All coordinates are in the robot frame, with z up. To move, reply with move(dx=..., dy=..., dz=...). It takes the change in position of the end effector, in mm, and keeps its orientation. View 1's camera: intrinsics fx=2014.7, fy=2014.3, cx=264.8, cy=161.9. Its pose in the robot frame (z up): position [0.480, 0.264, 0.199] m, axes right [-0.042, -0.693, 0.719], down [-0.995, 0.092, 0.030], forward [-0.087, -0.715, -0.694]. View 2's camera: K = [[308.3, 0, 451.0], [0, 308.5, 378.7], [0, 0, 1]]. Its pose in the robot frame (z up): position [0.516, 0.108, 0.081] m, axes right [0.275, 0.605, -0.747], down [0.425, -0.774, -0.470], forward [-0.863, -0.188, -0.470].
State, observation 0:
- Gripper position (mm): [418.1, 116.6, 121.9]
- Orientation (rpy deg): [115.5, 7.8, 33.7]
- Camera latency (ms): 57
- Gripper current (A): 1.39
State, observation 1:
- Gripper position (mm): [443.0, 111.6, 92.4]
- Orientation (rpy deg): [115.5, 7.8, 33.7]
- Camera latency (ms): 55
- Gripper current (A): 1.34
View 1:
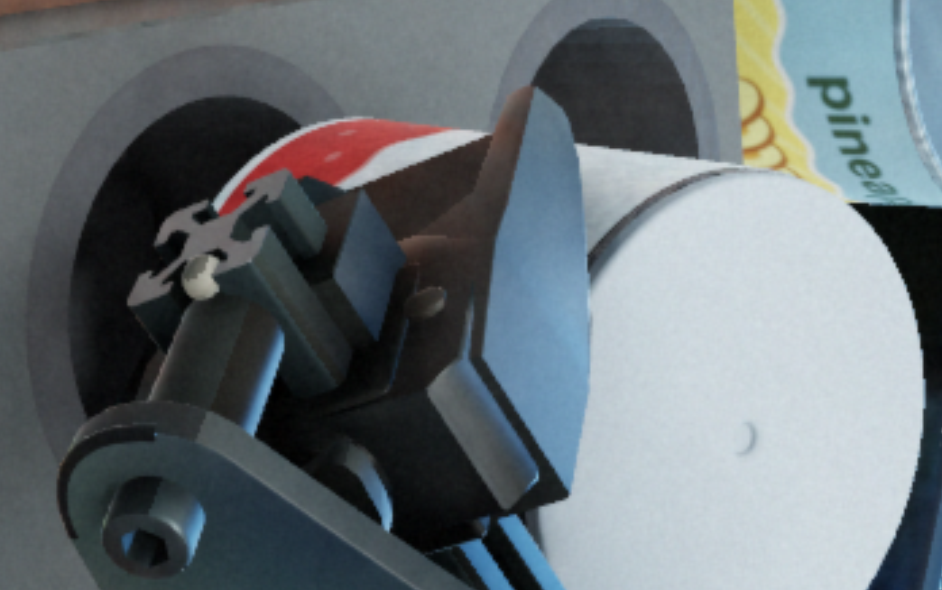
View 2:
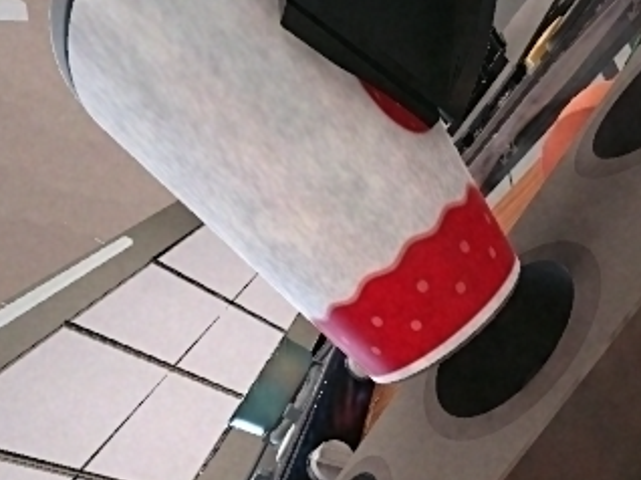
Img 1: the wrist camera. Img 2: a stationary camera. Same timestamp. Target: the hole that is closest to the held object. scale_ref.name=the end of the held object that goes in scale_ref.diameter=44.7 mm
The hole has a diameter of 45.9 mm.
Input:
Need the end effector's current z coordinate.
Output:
92.4

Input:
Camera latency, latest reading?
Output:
55 ms

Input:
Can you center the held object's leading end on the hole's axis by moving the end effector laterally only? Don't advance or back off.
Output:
move(dx=1.5, dy=4.3, dz=0.0)

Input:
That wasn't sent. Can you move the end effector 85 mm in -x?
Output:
move(dx=-85.0, dy=0.0, dz=0.0)
